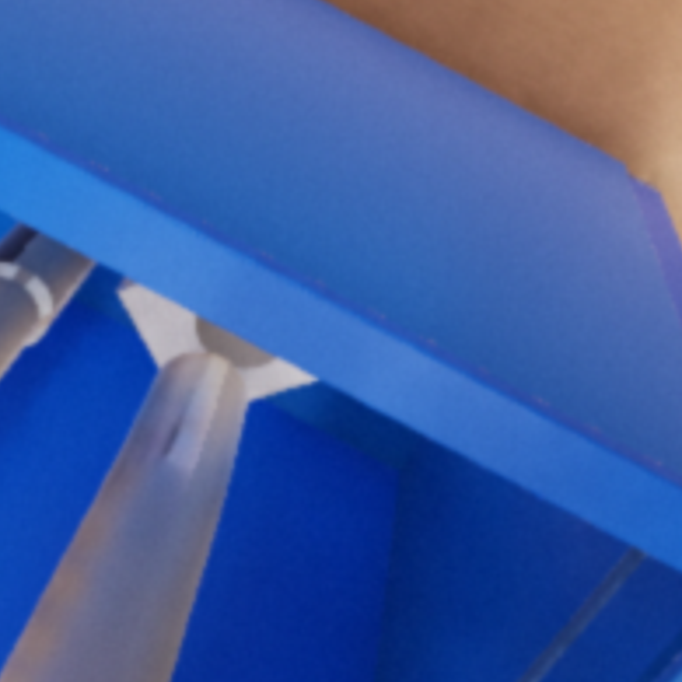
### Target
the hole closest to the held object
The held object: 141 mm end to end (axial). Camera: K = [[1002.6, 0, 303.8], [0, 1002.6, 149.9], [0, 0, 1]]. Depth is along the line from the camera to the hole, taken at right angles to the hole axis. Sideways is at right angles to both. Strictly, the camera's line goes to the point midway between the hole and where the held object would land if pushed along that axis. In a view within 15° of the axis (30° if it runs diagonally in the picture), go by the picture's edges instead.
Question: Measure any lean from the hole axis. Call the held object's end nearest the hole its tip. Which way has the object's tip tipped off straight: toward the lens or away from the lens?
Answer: Away from the lens, by 11°.
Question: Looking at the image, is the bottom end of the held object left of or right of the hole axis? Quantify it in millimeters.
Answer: Left, 2.3 mm
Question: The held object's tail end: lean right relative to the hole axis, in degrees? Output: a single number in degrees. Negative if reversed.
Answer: 1
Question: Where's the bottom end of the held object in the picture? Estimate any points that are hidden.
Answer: (201, 390)
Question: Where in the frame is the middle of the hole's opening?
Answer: (240, 330)
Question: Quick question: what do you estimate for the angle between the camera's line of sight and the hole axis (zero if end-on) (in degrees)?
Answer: 33 degrees
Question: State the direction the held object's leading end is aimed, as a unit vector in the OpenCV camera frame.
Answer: [0.06, -0.18, 0.98]
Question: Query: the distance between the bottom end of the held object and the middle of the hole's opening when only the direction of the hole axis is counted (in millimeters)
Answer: 24.0 mm
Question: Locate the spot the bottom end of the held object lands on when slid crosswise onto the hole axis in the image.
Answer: (213, 392)
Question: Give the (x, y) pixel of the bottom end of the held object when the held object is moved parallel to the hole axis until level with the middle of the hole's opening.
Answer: (230, 328)
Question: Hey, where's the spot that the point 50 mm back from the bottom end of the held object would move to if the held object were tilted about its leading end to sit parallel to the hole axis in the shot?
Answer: (115, 576)
